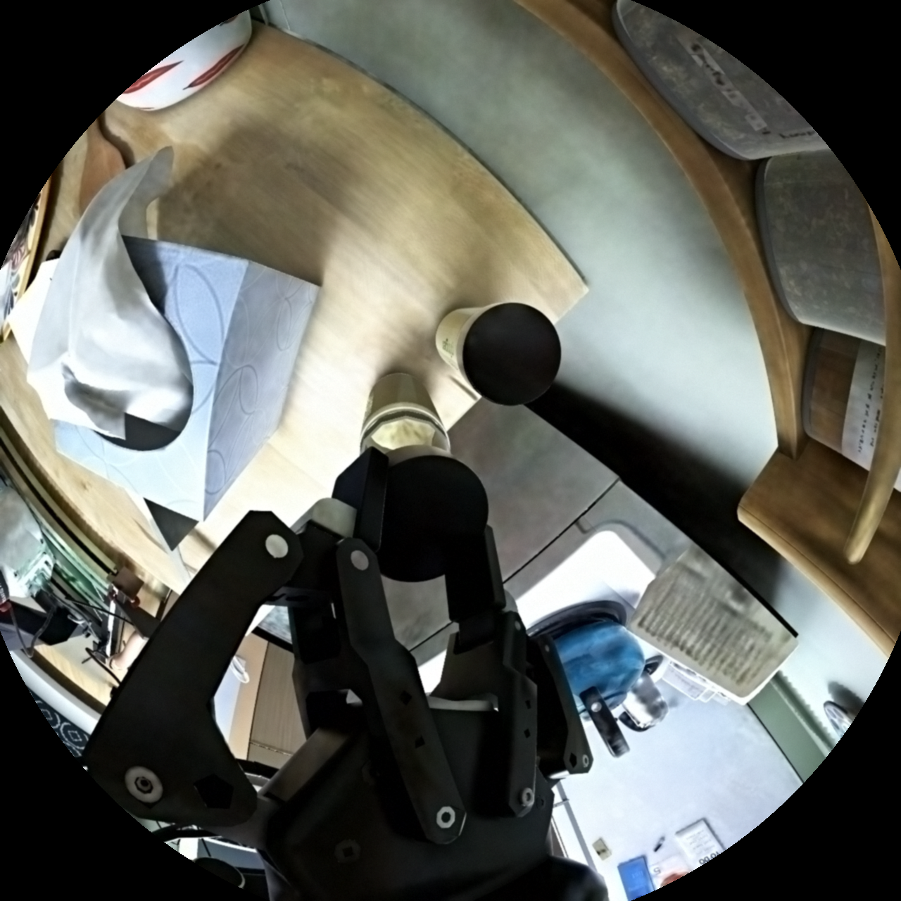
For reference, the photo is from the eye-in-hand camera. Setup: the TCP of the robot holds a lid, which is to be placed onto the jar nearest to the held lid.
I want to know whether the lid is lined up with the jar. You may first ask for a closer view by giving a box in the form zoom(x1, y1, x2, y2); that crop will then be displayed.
zoom(290, 350, 550, 610)
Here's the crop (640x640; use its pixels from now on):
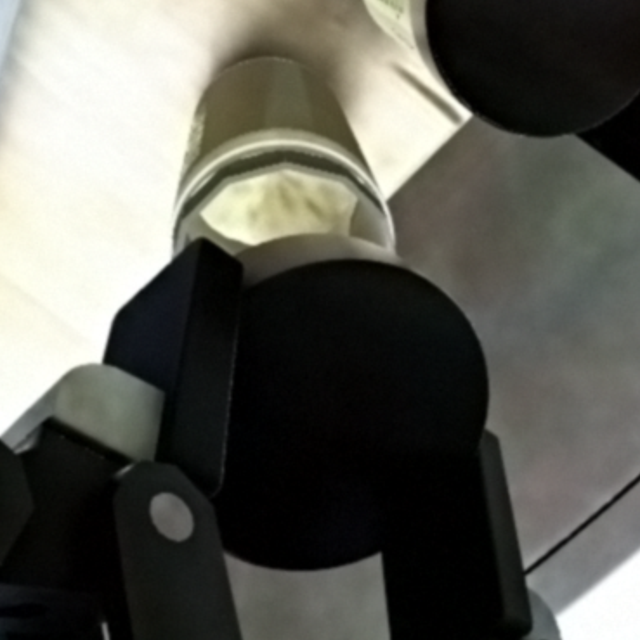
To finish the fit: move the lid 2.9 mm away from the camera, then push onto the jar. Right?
Not yet. That move goes the wrong way. Tilt the lid's tail end 14 degrees left and 5 degrees away from the camera, pivoting on its leading end. Move the lid 2.9 mm toward the camera. Then slide it straight on.
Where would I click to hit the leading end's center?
(306, 391)
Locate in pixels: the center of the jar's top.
(285, 273)
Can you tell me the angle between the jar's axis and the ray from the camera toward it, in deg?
25 degrees
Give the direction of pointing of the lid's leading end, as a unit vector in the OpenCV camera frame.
[-0.41, -0.26, 0.88]
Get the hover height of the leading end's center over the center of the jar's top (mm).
37.9 mm
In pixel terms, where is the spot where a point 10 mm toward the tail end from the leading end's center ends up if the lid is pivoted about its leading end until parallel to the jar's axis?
(313, 429)
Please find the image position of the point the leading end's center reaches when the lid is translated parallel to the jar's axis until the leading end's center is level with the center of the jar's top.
(290, 286)
